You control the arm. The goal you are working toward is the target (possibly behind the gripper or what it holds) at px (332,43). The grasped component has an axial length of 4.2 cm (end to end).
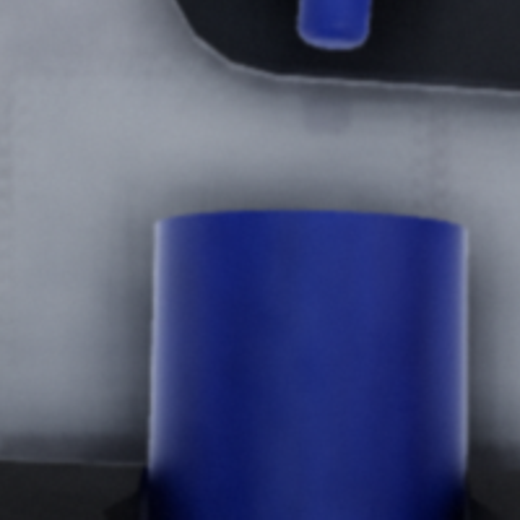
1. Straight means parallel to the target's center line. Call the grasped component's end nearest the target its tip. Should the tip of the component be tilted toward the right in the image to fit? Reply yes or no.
yes
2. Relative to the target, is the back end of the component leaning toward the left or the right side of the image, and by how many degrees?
Toward the right side, 3 degrees
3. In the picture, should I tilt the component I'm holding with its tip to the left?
No
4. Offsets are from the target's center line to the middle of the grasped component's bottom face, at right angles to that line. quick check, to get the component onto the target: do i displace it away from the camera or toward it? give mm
toward the camera, 3.0 mm
